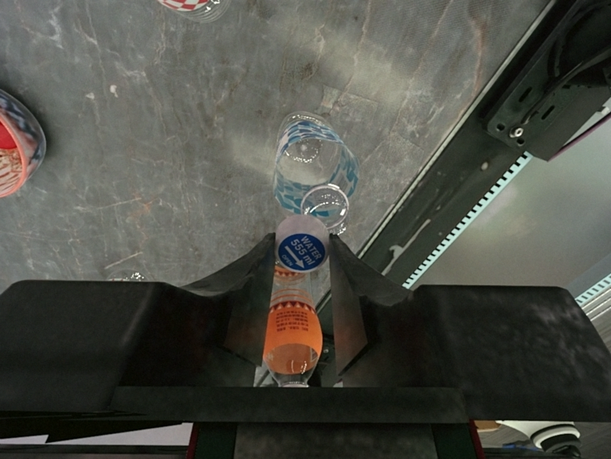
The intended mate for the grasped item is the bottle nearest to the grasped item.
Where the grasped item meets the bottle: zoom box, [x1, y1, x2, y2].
[250, 160, 400, 310]
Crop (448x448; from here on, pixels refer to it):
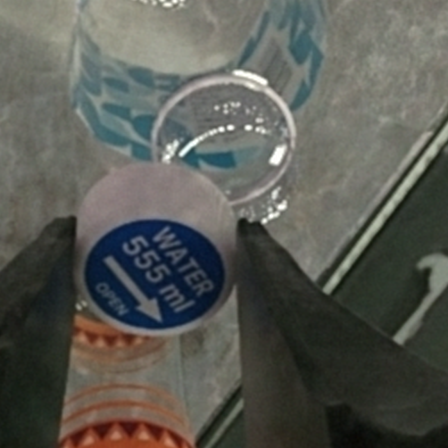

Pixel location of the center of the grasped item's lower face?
(156, 229)

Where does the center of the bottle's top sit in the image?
(234, 179)

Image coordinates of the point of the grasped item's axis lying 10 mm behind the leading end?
(155, 261)

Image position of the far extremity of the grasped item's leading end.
(170, 290)

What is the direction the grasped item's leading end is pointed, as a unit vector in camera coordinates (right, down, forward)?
[0.01, -0.54, 0.84]

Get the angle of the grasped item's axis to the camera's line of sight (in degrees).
34.6°

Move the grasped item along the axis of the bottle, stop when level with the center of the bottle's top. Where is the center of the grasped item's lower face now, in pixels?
(155, 223)

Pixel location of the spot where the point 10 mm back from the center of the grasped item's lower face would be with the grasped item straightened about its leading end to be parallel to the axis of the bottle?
(159, 260)

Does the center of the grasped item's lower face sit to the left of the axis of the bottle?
yes

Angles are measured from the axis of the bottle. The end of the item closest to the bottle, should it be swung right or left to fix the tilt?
It should be swung left.

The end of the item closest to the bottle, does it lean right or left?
It leans right.

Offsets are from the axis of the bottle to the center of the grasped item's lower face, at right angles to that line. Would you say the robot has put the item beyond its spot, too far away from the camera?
Yes

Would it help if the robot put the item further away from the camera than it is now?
No

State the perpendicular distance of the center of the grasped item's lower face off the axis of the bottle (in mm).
18 mm
